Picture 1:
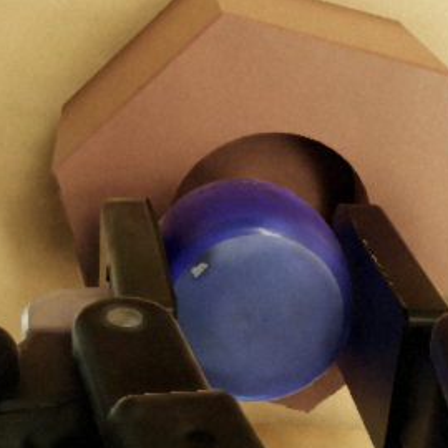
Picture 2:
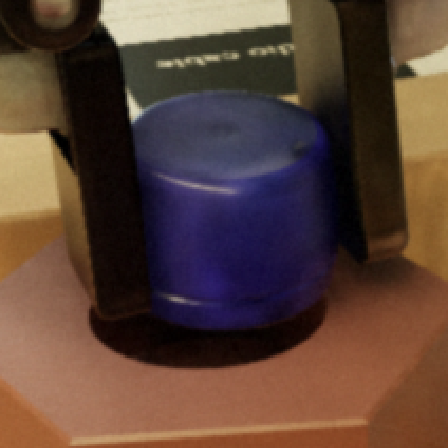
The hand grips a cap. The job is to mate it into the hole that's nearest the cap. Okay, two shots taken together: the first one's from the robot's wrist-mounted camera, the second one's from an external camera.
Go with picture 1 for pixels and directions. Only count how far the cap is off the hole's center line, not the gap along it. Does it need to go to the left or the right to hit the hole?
right
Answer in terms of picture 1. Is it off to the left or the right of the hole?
left
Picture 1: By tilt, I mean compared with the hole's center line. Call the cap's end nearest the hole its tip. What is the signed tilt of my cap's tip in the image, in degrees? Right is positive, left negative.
-2°
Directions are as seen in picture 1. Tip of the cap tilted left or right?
Left
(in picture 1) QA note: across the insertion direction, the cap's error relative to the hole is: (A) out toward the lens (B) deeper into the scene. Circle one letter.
B
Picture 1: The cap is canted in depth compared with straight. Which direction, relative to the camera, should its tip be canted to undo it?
Toward the camera
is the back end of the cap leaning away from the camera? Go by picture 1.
no
